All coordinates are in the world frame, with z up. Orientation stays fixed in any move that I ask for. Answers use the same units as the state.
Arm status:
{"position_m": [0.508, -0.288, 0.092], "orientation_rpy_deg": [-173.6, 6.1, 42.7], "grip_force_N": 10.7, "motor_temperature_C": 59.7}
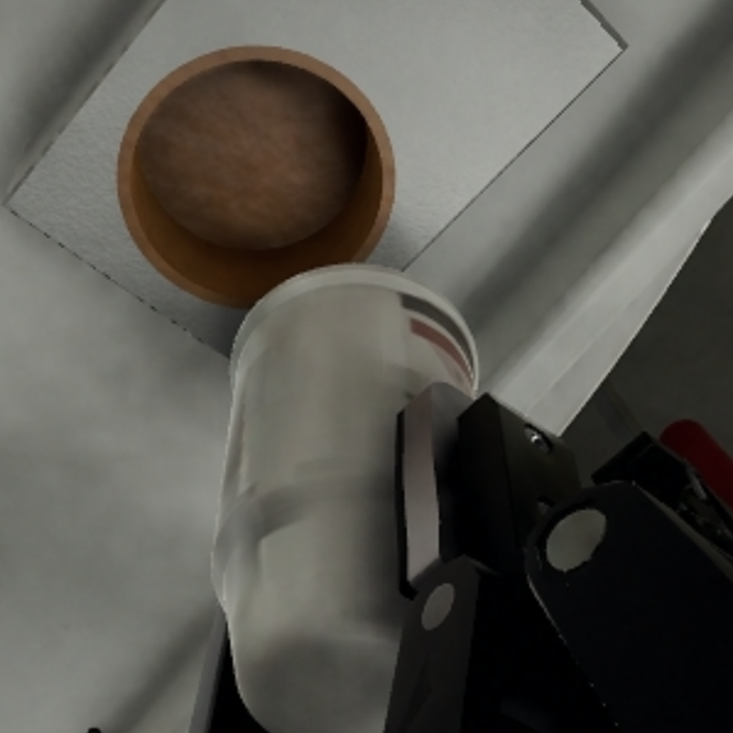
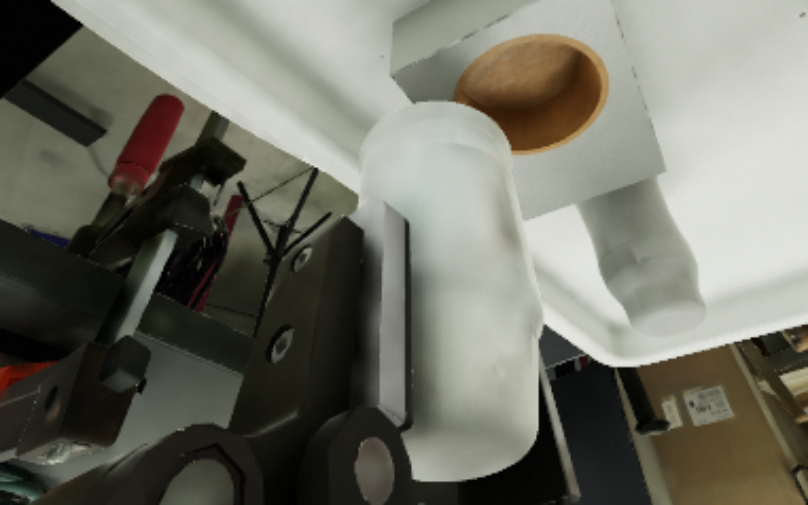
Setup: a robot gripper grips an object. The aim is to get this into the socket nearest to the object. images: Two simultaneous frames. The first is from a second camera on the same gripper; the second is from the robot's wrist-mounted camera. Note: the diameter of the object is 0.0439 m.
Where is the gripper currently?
[0.508, -0.288, 0.092]
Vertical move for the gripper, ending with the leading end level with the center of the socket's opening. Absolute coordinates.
[0.508, -0.288, 0.073]
